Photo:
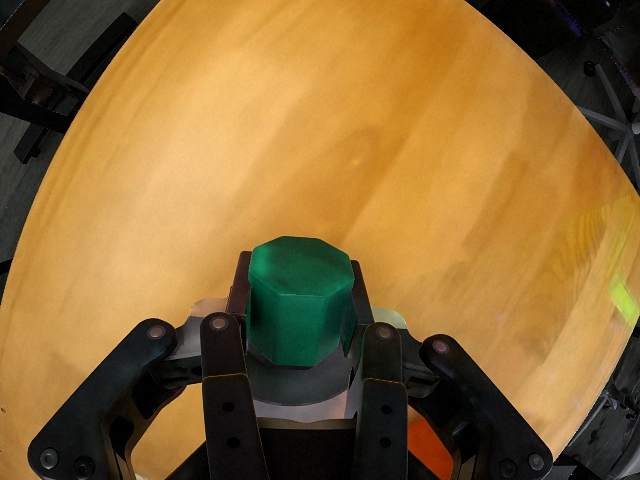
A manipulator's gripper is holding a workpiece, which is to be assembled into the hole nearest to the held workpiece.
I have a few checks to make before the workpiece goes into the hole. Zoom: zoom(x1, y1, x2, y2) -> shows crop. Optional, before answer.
zoom(180, 170, 400, 390)
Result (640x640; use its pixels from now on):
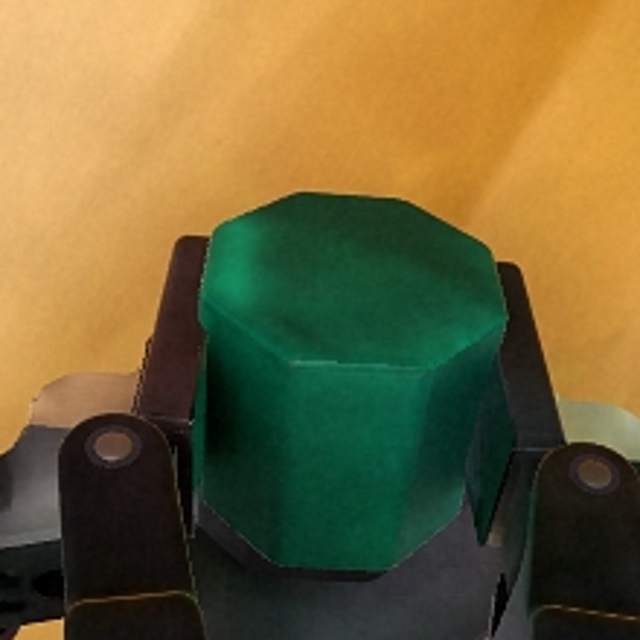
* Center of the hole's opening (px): (315, 481)
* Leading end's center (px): (330, 472)
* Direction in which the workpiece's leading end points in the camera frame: [-0.13, 0.85, 0.50]
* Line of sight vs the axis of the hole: 43 degrees
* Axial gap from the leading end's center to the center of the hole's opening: 4.1 mm
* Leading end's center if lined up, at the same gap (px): (316, 463)
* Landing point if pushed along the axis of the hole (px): (328, 490)
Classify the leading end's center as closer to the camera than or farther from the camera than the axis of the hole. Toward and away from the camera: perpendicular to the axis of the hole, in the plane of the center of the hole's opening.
Closer
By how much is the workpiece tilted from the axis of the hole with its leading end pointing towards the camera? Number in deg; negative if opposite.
-1
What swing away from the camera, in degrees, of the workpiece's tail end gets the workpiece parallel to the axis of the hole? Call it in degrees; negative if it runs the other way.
+1
